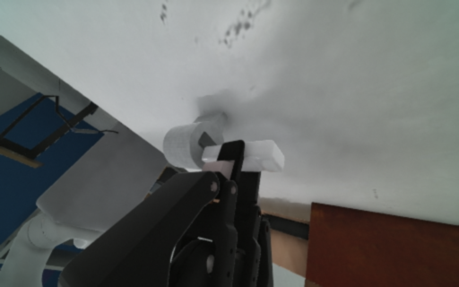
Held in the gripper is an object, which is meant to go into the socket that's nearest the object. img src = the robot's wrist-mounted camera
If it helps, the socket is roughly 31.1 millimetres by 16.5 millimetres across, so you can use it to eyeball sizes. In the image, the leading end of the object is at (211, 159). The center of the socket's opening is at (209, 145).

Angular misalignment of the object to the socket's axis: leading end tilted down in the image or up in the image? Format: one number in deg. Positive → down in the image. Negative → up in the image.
4
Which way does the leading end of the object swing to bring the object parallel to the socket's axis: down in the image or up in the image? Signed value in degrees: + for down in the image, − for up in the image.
-4
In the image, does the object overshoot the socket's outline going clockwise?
No.
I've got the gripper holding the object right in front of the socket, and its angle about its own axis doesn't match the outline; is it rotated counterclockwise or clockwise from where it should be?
It's rotated 9° counterclockwise from where it should be.
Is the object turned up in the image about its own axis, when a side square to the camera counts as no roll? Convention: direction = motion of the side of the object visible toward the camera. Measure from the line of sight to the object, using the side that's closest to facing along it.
Yes
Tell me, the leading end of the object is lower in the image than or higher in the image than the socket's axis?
Lower
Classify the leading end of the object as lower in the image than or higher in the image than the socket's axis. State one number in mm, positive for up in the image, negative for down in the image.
-13.8
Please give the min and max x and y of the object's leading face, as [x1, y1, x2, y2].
[199, 146, 221, 170]
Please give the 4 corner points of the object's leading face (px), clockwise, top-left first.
(204, 146), (221, 158), (218, 170), (199, 159)
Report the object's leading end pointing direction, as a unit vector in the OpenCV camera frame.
[-0.81, 0.09, 0.59]
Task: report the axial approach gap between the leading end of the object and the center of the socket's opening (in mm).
3.3
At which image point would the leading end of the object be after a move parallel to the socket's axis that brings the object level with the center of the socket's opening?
(209, 158)
